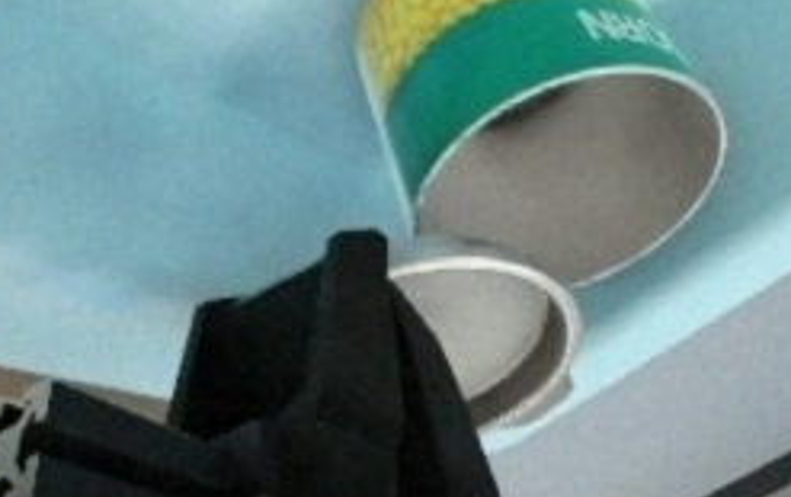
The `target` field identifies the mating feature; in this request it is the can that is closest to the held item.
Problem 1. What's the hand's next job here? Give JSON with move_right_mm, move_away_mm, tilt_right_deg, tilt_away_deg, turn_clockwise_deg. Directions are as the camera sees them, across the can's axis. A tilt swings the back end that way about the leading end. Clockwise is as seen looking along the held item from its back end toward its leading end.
{"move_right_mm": 37.1, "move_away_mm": -7.9, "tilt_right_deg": 0, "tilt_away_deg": 3, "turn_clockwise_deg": 0}

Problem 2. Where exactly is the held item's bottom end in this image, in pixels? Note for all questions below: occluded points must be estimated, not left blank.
(406, 335)

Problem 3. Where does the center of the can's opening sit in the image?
(571, 199)

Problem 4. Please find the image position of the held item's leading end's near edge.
(356, 249)

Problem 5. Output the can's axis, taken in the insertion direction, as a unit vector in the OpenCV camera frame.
[-0.24, -0.72, 0.65]

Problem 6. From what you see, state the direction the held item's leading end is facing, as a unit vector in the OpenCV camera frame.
[-0.22, -0.69, 0.69]

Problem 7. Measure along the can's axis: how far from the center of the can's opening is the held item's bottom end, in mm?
10.2 mm

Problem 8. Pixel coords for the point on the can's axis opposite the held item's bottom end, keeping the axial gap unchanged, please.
(592, 241)

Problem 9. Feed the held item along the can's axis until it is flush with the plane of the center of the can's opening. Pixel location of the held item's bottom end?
(394, 291)
